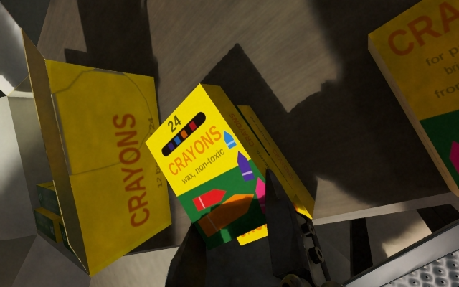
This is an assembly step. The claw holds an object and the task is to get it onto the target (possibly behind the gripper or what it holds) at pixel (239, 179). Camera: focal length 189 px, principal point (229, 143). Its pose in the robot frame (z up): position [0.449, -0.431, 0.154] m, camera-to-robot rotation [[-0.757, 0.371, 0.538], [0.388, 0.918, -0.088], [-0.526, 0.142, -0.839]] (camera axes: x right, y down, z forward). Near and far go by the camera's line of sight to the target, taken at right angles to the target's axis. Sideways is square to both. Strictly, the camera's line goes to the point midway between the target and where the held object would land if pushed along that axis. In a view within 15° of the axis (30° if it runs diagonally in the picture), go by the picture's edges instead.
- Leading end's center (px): (223, 160)
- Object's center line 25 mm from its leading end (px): (205, 168)
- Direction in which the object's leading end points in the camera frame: [0.45, -0.13, 0.89]
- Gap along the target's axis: 5 mm
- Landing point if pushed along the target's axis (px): (226, 159)
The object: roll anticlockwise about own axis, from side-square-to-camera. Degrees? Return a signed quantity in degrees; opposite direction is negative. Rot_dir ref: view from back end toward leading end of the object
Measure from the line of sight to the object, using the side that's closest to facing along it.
+11
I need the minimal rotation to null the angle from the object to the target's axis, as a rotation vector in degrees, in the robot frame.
[1, 5, 0]
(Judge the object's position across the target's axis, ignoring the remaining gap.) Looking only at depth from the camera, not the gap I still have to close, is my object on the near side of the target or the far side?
It's on the far side.
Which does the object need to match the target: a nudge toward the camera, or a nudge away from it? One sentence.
It needs a nudge toward the camera.
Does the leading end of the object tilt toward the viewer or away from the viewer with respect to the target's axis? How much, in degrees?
Away, 5°
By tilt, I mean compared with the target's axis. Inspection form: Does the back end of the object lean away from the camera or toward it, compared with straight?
The back end leans 5° toward the camera.
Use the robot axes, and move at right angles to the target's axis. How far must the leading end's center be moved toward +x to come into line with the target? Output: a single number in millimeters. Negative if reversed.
-4
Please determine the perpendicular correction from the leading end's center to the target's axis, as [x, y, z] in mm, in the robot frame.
[-3.9, 18.7, 0.0]
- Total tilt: 5°
